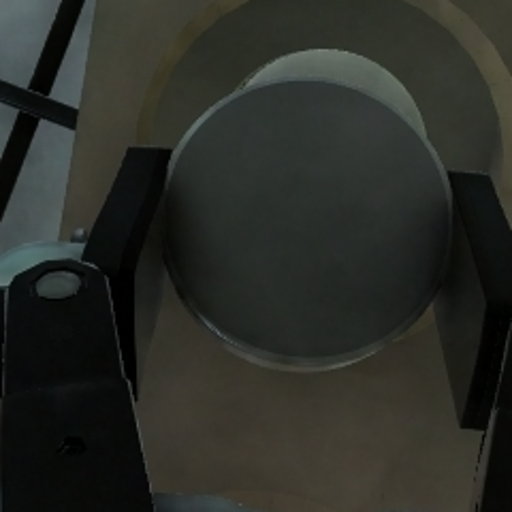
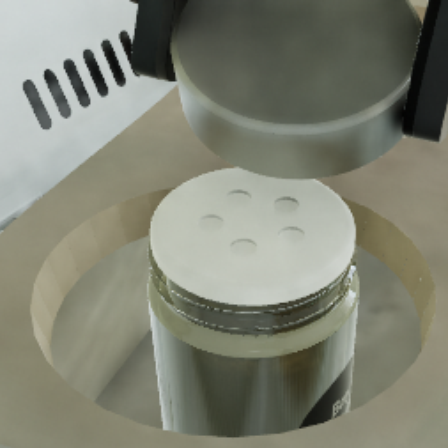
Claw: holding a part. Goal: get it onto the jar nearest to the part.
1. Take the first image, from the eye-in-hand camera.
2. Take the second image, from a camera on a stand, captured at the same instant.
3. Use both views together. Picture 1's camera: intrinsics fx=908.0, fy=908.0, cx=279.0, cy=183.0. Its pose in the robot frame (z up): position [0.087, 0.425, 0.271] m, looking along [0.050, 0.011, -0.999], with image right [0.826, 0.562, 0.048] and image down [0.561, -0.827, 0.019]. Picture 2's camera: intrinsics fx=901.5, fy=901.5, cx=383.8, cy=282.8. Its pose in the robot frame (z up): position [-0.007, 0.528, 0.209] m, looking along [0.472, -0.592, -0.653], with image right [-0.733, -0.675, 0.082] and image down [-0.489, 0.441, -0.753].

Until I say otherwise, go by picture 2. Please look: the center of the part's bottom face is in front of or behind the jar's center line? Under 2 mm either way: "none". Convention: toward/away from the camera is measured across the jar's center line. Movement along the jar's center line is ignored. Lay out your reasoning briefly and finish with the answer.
Leading end at (302, 88), jar at (254, 220)
Gap along the axis ≈ 22.6 mm
Pushed straight on, it lands at (299, 187)
Its miss has a component of 33.6 px away from the viewer
Scale that way ≈ 2.98 px/mm
Offset = 33.6 / 2.98 = 11.3 mm
Final answer: behind
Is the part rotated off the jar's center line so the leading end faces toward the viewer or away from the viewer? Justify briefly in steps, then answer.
If it were straight, the part would be seen about 61° from end-on
It's seen about 45° from end-on
Its tail end leans 61 - 45 = 16° toward the viewer, so its leading end points away from the viewer
Final answer: away
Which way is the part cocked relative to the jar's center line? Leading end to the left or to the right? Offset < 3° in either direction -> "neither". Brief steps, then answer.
Leading end at (302, 88)
10 mm back along its center line: (299, 48)
If it were straight, that would be at (303, 38)
The difference has a component of 3.9 px to the left
At about 5.6 px/mm, that's 3.9 / 5.6 = 0.7 mm
Its tail end leans asin(0.7 / 10) = 4° that way, so its leading end points to the right
Final answer: right
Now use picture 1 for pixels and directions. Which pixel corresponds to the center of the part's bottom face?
(301, 232)
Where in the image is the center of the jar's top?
(325, 153)
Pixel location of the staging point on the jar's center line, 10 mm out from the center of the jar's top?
(331, 153)
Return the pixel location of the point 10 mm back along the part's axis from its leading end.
(306, 218)
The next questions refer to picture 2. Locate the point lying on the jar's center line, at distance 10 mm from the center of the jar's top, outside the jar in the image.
(253, 177)
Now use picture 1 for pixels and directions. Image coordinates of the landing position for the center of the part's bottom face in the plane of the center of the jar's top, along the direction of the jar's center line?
(292, 223)
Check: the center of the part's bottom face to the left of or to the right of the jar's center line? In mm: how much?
left, 6.1 mm
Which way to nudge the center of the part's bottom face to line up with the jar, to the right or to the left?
right
